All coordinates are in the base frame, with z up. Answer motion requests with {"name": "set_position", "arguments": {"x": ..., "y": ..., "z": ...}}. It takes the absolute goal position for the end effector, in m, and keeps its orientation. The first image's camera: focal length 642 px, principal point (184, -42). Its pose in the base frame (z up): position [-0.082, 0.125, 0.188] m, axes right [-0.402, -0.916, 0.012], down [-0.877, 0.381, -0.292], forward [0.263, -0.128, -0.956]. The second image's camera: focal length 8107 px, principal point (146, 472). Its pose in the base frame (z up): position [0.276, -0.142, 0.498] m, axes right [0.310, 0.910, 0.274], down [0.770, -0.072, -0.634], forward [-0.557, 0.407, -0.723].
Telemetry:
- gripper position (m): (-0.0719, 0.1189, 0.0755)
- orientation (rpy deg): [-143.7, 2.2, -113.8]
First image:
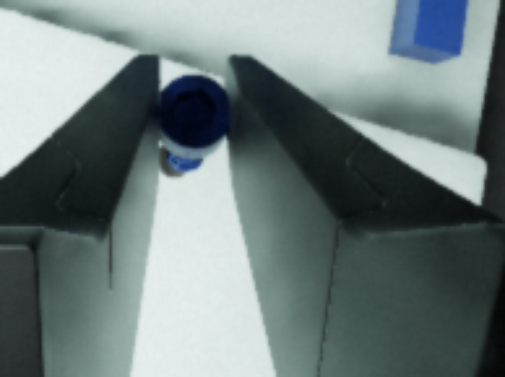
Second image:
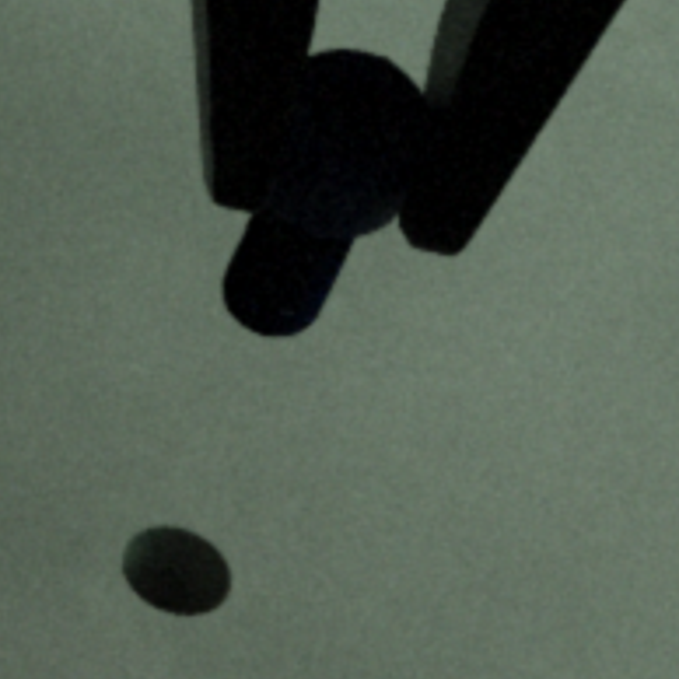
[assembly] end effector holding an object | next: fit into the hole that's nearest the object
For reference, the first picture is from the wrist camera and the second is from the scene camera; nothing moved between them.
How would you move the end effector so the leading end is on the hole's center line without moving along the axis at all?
{"name": "set_position", "arguments": {"x": -0.0724, "y": 0.1216, "z": 0.0755}}
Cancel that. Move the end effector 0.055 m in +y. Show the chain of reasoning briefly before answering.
Now at (-0.0719, 0.1189, 0.0755)
Move by (0.0000, 0.0550, 0.0000)
x: -0.0719 + 0.0000 = -0.0719
y: 0.1189 + 0.0550 = 0.1739
z: 0.0755 + 0.0000 = 0.0755
Final answer: {"name": "set_position", "arguments": {"x": -0.0719, "y": 0.1739, "z": 0.0755}}
